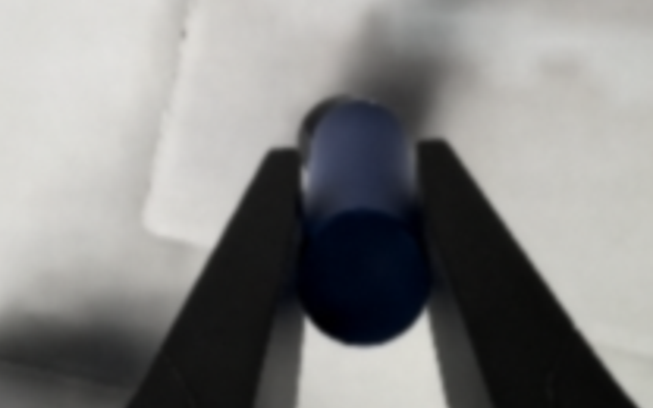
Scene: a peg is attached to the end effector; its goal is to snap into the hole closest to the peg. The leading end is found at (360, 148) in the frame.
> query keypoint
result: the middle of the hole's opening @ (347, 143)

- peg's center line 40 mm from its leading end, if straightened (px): (361, 283)
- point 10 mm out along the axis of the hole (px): (347, 170)
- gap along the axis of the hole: 2.5 mm
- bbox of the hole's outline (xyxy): [298, 95, 397, 191]
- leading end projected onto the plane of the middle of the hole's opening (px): (360, 142)
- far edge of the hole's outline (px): (347, 191)
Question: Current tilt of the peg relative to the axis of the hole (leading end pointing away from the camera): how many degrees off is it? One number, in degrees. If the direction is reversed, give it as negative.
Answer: 6.6
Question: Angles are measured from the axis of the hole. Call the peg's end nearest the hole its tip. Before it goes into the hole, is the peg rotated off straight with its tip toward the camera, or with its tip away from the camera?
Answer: It's rotated with its tip away from the camera.
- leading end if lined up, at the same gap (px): (347, 149)
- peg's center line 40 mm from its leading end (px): (362, 247)
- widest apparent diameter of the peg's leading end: 98 px
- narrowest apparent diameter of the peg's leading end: 96 px
